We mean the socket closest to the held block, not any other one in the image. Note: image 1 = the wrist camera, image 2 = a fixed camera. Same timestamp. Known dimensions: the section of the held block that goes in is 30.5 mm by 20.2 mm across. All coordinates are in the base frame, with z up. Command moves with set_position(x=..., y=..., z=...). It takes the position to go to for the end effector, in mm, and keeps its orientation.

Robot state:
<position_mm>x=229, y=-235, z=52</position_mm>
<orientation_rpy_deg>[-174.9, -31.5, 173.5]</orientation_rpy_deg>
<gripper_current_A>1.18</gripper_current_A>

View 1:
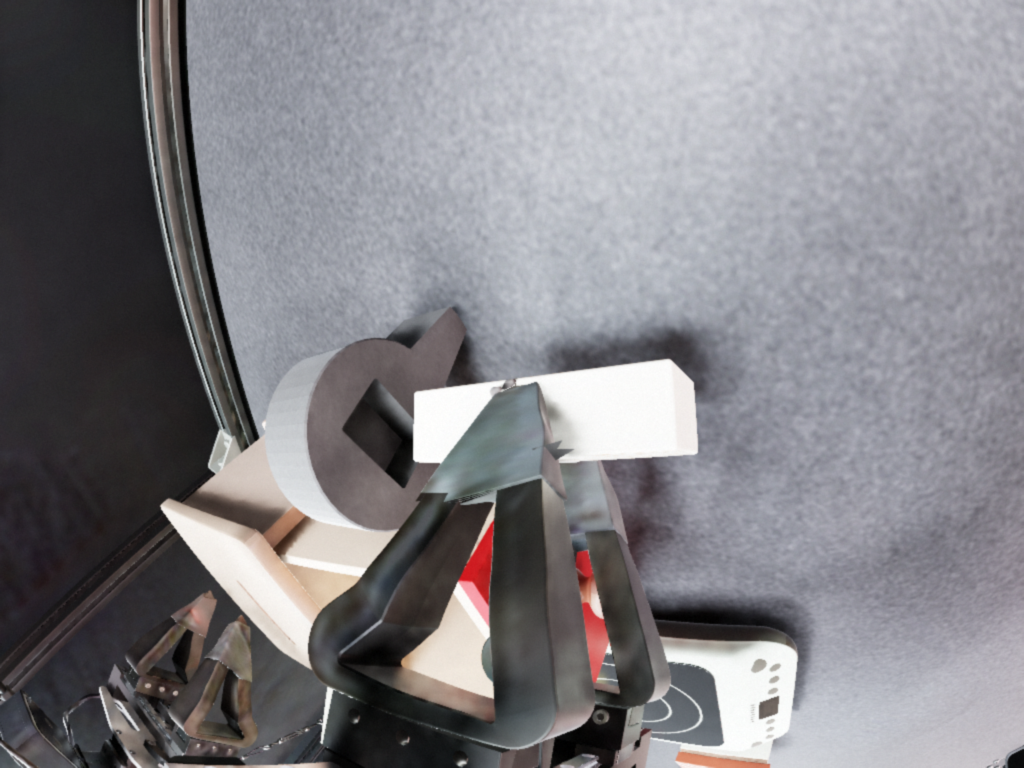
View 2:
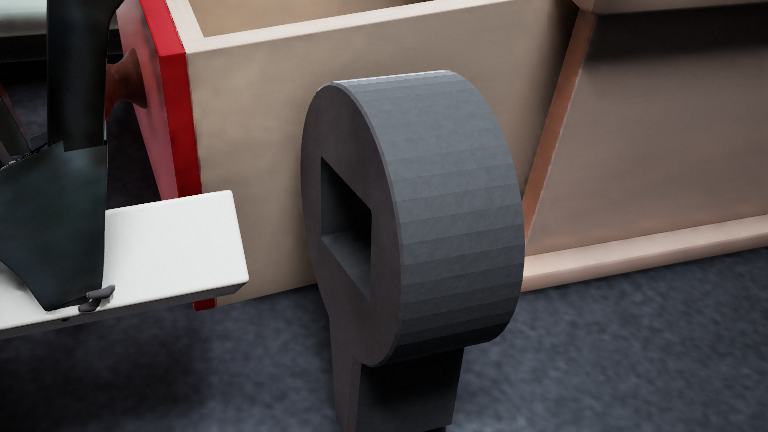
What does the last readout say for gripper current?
1.18 A

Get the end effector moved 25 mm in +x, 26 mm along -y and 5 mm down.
set_position(x=254, y=-261, z=47)
